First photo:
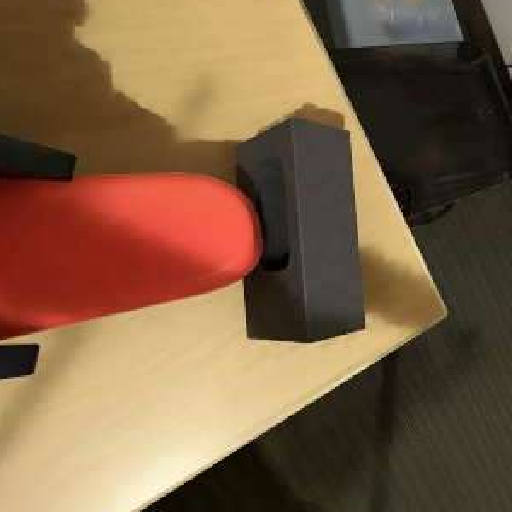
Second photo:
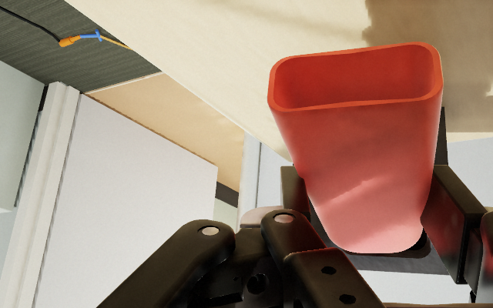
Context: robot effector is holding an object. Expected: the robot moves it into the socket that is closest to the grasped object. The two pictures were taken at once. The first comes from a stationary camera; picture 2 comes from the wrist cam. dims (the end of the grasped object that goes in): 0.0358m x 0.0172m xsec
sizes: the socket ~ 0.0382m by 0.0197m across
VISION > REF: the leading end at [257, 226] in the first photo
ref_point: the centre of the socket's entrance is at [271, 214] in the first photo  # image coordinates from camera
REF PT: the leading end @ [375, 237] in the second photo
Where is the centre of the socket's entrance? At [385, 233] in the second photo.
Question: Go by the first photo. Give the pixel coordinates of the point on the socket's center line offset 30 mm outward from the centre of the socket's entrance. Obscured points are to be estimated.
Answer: [147, 209]
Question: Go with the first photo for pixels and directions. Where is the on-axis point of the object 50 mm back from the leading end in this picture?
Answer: [30, 256]
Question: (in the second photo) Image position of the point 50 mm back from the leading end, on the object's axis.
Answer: [366, 181]
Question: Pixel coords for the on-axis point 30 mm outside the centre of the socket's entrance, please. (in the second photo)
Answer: [390, 249]
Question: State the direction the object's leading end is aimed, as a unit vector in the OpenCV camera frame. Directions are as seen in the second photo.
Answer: [0.27, 0.52, 0.81]
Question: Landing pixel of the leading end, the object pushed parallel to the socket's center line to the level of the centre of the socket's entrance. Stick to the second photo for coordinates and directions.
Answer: [374, 235]
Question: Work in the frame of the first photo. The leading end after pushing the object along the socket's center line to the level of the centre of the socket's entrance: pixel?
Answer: [273, 226]
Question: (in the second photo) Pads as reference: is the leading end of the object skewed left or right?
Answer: right
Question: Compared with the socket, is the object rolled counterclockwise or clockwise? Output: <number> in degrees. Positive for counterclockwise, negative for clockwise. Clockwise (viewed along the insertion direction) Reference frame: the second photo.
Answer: 2.9
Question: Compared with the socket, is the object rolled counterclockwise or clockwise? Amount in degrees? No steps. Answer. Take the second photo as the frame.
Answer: counterclockwise, 2.9°
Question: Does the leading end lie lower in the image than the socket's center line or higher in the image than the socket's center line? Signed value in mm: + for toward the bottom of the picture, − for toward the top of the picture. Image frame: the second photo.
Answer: 0.8
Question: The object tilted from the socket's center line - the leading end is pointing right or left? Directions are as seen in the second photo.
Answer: right
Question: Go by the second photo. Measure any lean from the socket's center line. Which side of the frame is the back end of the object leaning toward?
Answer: Left
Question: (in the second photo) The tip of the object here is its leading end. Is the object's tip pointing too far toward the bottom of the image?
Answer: Yes
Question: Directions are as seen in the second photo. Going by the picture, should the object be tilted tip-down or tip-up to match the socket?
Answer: tip-up
